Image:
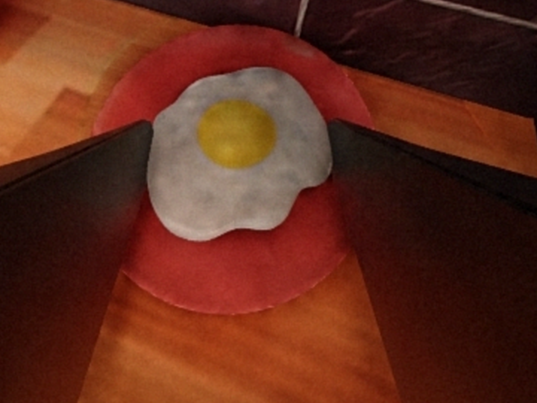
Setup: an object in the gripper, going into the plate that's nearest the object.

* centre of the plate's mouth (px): (239, 134)
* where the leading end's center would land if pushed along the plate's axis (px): (238, 145)
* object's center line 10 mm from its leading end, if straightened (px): (238, 130)
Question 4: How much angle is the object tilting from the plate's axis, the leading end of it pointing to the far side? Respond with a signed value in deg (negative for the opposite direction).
-8
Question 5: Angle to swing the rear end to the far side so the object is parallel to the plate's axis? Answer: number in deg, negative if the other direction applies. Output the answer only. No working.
-8
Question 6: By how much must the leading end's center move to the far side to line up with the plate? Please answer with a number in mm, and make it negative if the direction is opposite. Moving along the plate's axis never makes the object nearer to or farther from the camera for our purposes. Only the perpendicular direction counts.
4.0
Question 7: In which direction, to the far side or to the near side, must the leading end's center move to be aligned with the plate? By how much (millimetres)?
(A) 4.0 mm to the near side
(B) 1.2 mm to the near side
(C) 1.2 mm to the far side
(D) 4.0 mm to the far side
D
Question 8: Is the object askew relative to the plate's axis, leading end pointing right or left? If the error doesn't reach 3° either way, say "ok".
ok
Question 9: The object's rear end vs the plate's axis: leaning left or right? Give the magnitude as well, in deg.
1° right
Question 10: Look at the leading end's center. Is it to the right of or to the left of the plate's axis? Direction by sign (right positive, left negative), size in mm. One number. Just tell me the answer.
-0.4
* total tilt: 8°
